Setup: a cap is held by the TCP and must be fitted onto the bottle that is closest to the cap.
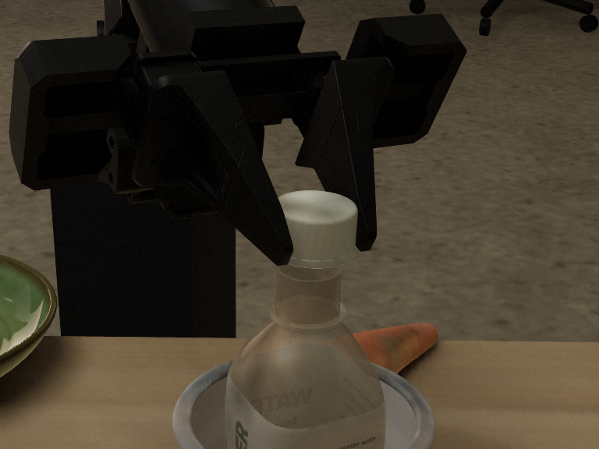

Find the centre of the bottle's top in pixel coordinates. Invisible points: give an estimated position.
(309, 267)
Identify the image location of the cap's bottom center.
(312, 250)
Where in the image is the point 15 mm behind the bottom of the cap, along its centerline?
(314, 214)
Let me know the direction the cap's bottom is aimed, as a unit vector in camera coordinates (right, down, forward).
[-0.05, 0.92, 0.40]
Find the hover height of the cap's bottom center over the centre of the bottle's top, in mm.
4.0 mm
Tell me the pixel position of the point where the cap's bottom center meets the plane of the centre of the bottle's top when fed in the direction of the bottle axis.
(312, 260)
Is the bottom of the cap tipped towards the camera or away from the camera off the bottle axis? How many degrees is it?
0°
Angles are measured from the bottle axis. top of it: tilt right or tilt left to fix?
left
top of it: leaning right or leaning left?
right
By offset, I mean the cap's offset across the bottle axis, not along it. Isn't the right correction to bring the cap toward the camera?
Yes
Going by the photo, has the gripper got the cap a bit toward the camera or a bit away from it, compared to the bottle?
A bit away from the camera, 6.7 mm.
